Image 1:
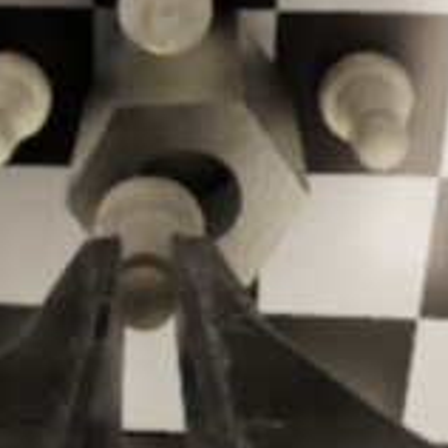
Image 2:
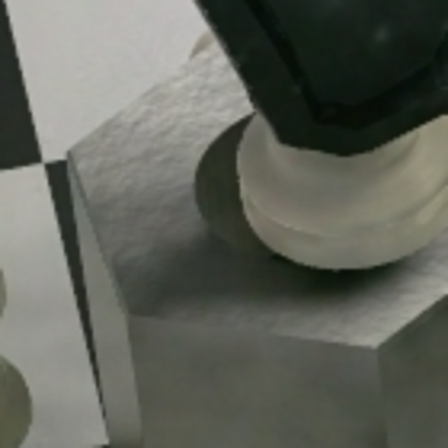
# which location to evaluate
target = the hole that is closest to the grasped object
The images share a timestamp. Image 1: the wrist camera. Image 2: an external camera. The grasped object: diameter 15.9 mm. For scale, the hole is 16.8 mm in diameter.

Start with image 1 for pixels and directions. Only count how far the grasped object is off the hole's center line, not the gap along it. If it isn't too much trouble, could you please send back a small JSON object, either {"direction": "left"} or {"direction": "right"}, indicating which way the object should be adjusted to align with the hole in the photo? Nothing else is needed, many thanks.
{"direction": "right"}
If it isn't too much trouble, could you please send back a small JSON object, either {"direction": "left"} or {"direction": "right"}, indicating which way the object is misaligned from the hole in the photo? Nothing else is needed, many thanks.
{"direction": "left"}
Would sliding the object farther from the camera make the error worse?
Yes
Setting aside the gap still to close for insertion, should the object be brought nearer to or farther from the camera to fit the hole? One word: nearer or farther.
nearer
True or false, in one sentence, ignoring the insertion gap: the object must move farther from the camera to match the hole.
False, it must not move farther from the camera.
